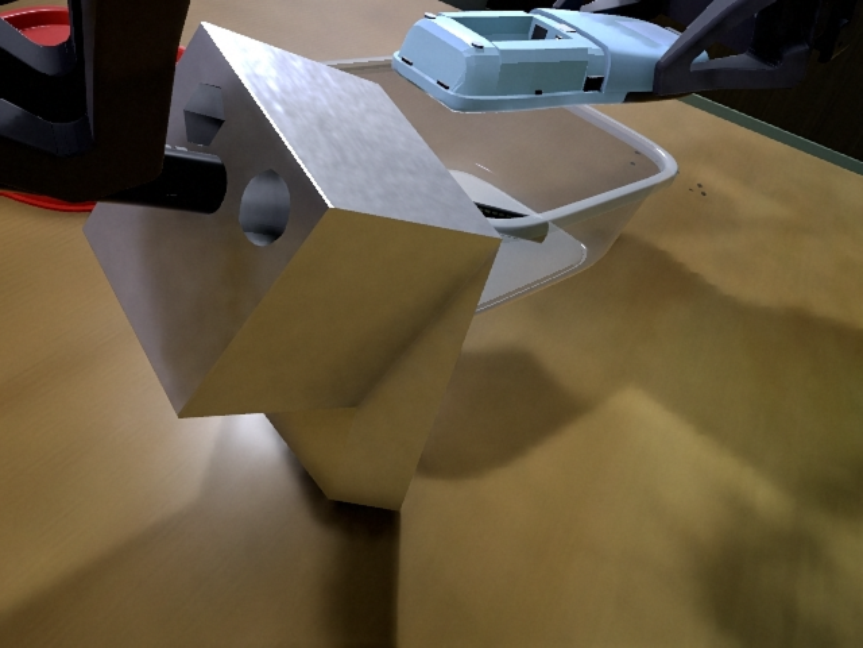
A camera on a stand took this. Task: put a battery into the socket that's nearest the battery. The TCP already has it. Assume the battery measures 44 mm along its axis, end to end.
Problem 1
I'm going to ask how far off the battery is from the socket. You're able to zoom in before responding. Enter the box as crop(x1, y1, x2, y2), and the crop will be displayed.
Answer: crop(100, 80, 330, 310)
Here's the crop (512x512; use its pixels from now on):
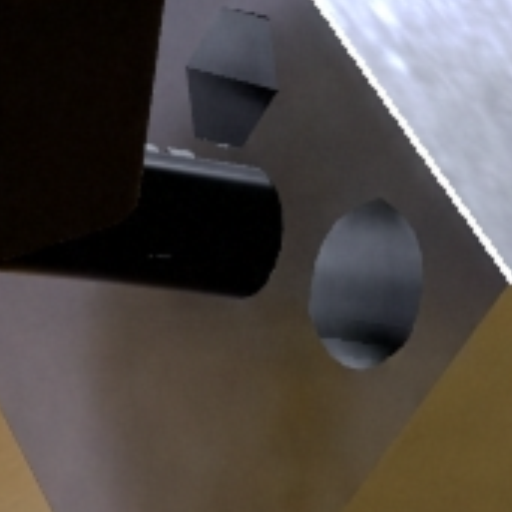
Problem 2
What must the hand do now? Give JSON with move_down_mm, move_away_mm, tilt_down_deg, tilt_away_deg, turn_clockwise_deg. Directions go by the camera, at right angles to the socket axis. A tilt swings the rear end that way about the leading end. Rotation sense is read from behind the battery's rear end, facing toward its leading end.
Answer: {"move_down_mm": 2.4, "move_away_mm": -7.5, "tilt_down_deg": -2, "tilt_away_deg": -6, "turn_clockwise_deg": 0}
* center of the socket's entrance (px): (365, 284)
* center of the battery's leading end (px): (264, 236)
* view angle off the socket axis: 49°
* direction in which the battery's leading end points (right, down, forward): [0.71, 0.01, 0.71]
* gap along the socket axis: 4.3 mm
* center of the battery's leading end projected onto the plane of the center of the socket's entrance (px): (308, 244)
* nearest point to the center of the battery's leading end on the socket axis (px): (321, 277)
